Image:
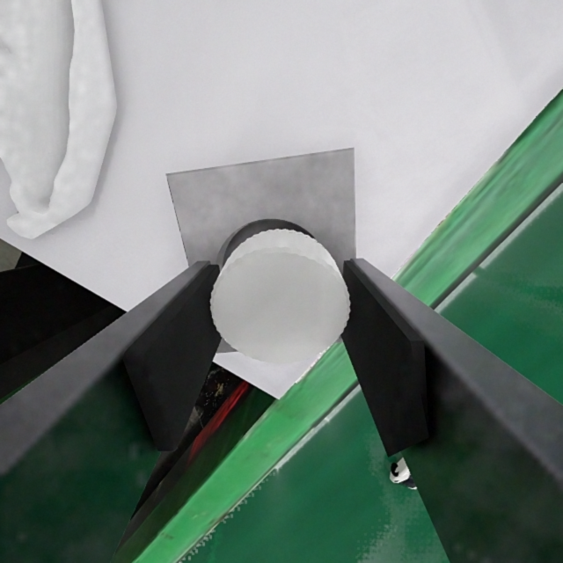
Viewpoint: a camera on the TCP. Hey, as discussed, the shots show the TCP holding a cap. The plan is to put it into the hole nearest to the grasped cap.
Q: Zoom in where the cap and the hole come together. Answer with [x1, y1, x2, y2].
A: [150, 170, 430, 450]
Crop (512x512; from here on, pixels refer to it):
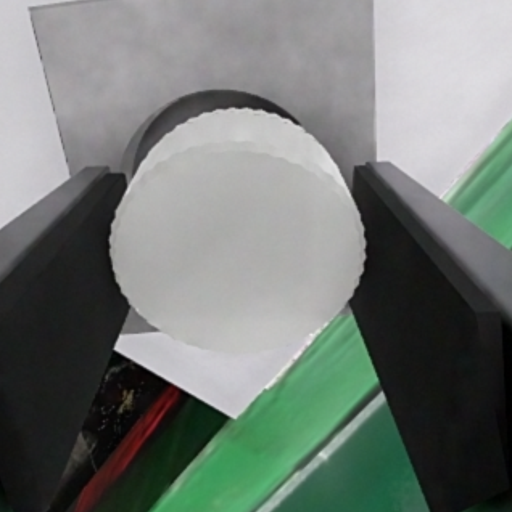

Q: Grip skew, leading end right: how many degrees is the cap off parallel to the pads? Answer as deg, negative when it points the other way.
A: 0.3

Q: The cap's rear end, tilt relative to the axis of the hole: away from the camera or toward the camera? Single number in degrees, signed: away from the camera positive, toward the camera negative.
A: 9.5

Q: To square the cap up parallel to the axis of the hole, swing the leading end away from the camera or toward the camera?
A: away
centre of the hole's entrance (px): [222, 198]
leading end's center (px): [238, 208]
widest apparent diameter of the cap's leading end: 205 px
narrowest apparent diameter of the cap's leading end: 181 px
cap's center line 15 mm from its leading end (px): [237, 252]
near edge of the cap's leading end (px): [257, 108]
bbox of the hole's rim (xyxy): [116, 89, 328, 292]
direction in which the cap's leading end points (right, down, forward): [0.01, -0.46, 0.89]
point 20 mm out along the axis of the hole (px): [213, 236]
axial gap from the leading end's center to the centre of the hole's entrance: 5.4 mm
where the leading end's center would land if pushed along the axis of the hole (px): [239, 199]
